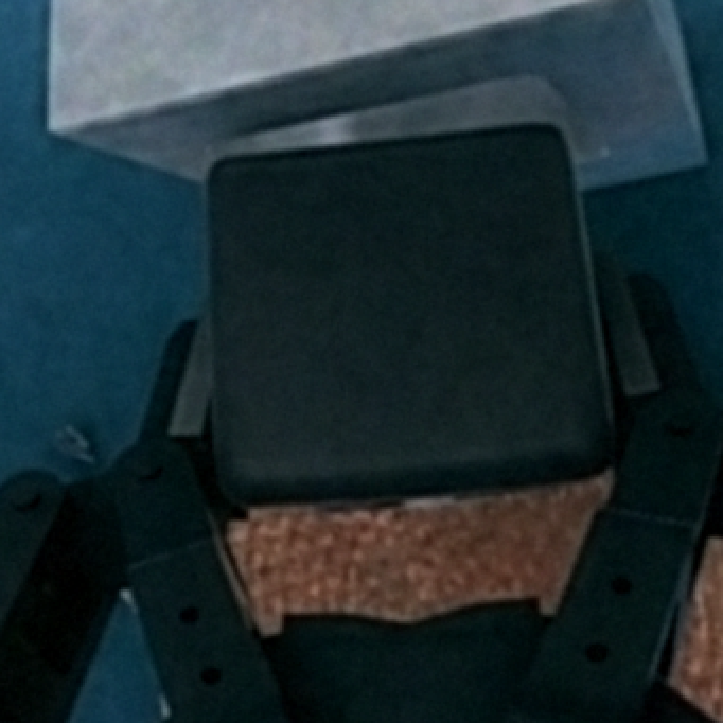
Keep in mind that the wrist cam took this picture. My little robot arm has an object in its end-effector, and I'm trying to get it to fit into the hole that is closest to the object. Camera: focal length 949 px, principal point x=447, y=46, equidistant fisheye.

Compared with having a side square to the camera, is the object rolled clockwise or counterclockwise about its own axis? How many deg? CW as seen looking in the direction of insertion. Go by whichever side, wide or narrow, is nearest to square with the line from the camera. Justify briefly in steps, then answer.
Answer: Across its leading end, its midline runs from x=257, y=209 to x=549, y=171
Square to the camera, that would run from x=254, y=206 to x=549, y=175
So it's rolled about 5° counterclockwise
Answer: Counterclockwise, 5 degrees
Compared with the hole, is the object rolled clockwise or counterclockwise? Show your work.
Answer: Across its leading end, its midline runs from x=257, y=209 to x=549, y=171
Matched to the hole, that would run from x=272, y=220 to x=545, y=158
So it's rolled about 16° clockwise
Answer: Clockwise
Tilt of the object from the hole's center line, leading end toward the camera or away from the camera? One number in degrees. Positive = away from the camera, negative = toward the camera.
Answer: 7
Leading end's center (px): x=402, y=191
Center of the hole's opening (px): x=427, y=154
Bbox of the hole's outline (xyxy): [189, 71, 613, 206]
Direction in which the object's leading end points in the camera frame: [-0.12, -0.89, 0.45]
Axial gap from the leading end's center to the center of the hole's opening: 6.5 mm
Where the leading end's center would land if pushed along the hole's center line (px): x=398, y=157
